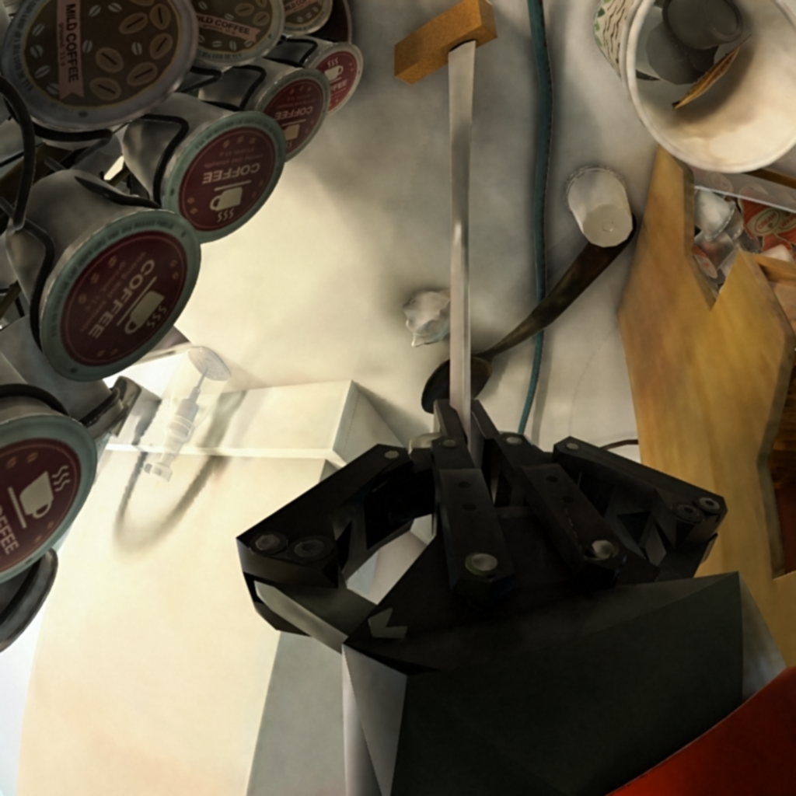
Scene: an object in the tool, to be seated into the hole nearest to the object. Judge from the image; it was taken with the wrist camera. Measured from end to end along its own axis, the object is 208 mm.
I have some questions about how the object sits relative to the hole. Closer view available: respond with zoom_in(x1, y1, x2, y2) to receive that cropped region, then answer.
zoom_in(410, 0, 560, 150)
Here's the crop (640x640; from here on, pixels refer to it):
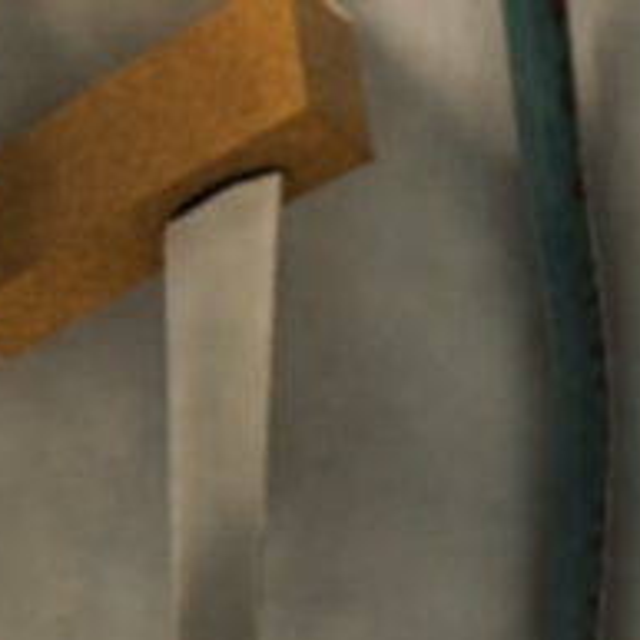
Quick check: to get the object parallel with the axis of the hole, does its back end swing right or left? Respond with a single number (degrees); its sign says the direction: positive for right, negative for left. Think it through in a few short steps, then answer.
Leading end at (219, 196)
50 mm back along its center line: (242, 545)
If it were straight, that would be at (248, 544)
The difference has a component of 5.7 px left
At about 10.27 px/mm, that's 5.7 / 10.27 = 0.6 mm
Its back end leans asin(0.6 / 50) = 1° that way, so its leading end points right
So: +1
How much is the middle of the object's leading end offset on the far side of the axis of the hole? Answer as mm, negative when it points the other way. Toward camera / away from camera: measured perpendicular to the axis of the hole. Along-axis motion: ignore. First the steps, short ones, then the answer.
Leading end at (219, 196), hole at (220, 197)
Gap along the axis ≈ 1.4 mm
Pushed straight in, it lands at (218, 188)
Its miss has a component of 9.4 px to the near side
Scale that way ≈ 5.69 px/mm
Offset = 9.4 / 5.69 = 1.7 mm
So: -1.7
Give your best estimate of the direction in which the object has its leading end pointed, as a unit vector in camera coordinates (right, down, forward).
[0.01, -1.00, -0.09]
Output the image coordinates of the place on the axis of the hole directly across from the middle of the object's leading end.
(221, 205)
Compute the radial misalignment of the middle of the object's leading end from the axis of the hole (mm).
1.6 mm
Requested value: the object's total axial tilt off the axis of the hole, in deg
1°
